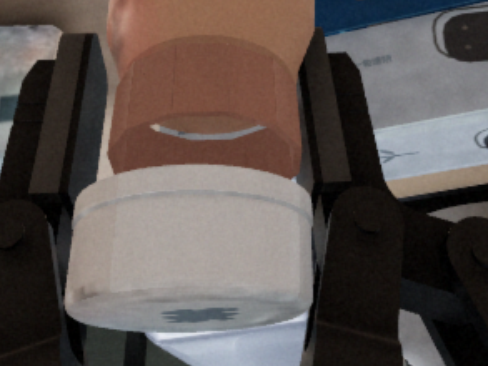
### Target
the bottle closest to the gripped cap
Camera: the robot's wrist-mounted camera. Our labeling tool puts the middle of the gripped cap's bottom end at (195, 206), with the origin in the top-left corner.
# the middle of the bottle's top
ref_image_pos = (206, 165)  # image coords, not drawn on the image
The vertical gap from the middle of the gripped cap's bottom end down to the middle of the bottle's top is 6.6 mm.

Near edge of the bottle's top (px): (207, 111)
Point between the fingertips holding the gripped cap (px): (194, 72)
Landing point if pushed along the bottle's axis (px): (195, 171)
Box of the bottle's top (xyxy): [107, 112, 302, 207]
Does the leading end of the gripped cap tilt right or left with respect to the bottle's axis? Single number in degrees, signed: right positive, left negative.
0
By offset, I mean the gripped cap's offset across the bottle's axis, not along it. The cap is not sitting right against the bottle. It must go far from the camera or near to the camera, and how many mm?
Near to the camera, by 2.6 mm.
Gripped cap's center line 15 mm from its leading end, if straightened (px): (193, 296)
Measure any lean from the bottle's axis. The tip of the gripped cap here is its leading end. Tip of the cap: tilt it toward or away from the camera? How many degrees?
Away, 7°
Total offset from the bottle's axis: 3.2 mm
